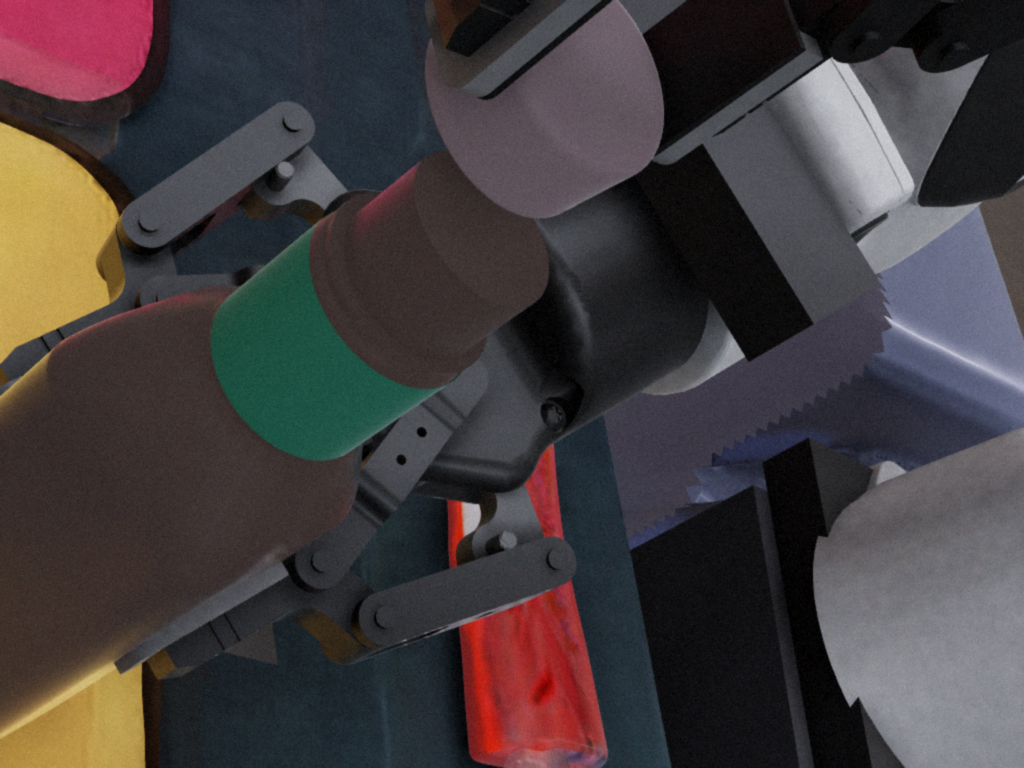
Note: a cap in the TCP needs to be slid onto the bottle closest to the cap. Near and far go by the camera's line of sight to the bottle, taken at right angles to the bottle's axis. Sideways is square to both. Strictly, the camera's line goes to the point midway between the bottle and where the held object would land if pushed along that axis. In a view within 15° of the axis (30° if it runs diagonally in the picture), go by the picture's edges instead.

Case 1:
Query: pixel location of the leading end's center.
(507, 113)
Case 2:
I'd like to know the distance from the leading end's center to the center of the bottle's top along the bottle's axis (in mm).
11 mm
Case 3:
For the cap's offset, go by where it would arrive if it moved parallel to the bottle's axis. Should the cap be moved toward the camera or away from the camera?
toward the camera
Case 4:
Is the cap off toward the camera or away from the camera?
away from the camera
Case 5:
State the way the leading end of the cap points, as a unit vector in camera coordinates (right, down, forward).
[-0.70, 0.28, 0.66]
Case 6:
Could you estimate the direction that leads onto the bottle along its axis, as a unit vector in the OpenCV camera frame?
[-0.67, 0.44, 0.59]
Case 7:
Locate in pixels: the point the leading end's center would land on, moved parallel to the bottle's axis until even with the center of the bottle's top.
(465, 147)
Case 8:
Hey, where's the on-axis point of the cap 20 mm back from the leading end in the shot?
(591, 66)
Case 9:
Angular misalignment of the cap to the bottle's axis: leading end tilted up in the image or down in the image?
up
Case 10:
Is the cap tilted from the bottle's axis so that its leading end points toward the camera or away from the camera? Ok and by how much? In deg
away, 6 degrees
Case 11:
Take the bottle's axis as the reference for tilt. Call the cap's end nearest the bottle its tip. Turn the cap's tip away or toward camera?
toward
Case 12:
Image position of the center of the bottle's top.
(484, 227)
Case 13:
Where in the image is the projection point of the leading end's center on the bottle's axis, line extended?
(527, 194)
